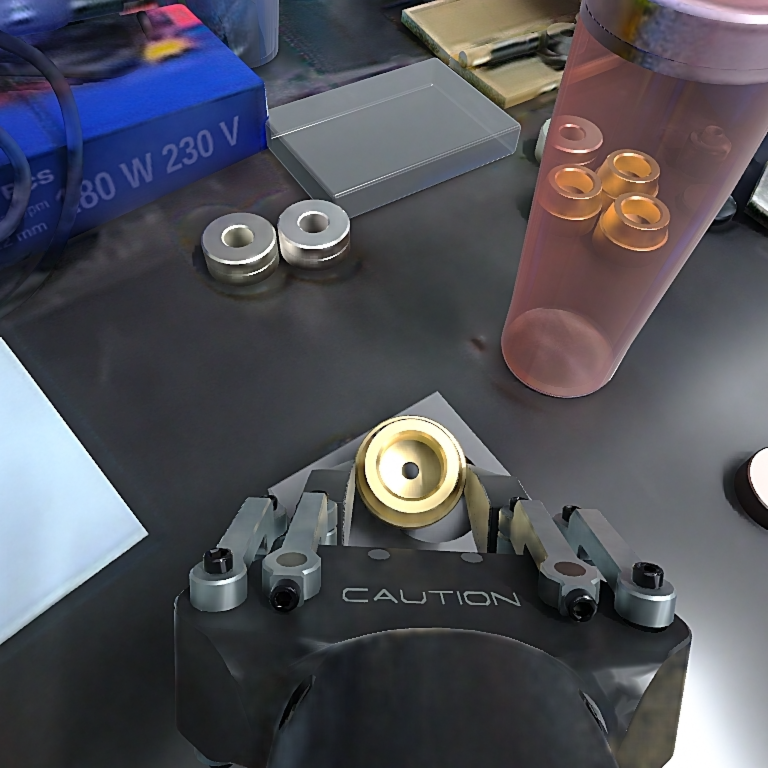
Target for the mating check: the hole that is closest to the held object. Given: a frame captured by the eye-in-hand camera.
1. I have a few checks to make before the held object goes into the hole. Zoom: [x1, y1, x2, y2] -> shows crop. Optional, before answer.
[240, 340, 550, 650]
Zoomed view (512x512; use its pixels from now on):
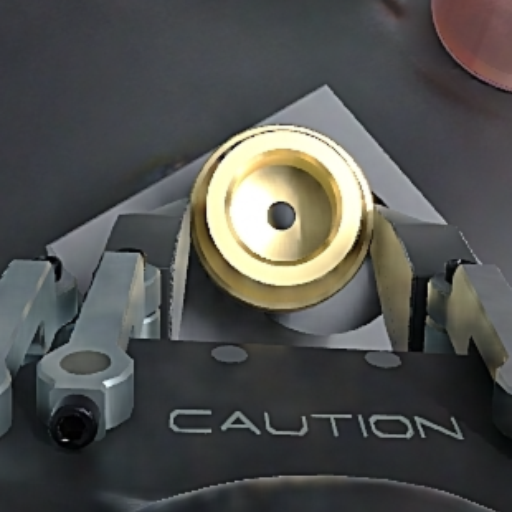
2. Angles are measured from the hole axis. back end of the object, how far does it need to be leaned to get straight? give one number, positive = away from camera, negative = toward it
+18°
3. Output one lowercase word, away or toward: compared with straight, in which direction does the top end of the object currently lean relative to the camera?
toward
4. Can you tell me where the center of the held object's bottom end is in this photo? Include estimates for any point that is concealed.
(278, 223)
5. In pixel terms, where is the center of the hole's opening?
(319, 249)
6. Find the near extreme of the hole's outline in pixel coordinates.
(304, 332)
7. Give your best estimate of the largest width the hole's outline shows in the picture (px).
177 px
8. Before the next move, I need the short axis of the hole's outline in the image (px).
160 px
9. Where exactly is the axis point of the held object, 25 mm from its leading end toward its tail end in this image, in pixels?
(283, 208)
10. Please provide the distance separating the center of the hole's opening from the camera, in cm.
24.4 cm
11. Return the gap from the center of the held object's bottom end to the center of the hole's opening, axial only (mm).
9.2 mm
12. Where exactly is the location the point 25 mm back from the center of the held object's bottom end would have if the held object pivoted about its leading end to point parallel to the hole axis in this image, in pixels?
(286, 171)
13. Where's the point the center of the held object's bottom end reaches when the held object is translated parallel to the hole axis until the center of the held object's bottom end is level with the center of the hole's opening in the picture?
(275, 240)
